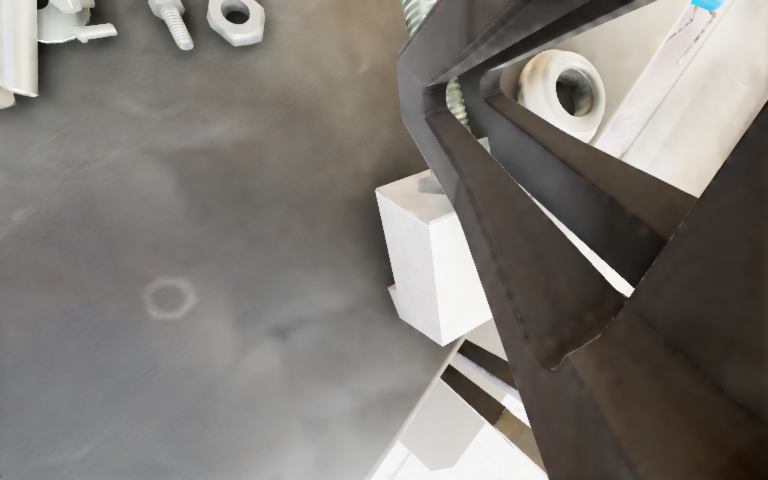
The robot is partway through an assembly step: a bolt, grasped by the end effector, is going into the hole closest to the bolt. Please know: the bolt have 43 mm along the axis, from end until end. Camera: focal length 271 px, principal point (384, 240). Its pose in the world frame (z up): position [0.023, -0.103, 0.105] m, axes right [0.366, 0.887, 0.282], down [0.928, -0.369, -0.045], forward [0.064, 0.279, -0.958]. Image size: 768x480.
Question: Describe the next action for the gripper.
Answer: Tilt the bolt's rear end 10° right and 13° toward the camera, pivoting on its leading end. Move the bolt 3.8 mm left and 1.7 mm away from the camera. Then guide it straight in.
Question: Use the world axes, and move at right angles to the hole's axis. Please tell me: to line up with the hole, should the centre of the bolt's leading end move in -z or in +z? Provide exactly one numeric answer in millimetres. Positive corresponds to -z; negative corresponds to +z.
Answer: +3.2
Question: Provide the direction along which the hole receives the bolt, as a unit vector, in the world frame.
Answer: [0.87, 0.00, -0.49]
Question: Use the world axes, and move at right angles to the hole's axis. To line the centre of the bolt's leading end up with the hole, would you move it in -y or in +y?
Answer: -y
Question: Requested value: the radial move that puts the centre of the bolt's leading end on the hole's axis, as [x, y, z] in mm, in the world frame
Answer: [-1.8, -2.0, -3.2]
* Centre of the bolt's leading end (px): (460, 172)
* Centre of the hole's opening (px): (445, 181)
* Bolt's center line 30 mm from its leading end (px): (429, 37)
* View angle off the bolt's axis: 83°
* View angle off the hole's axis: 68°
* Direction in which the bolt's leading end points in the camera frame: [0.30, 0.91, 0.27]
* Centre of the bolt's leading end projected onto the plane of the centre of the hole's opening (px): (460, 182)
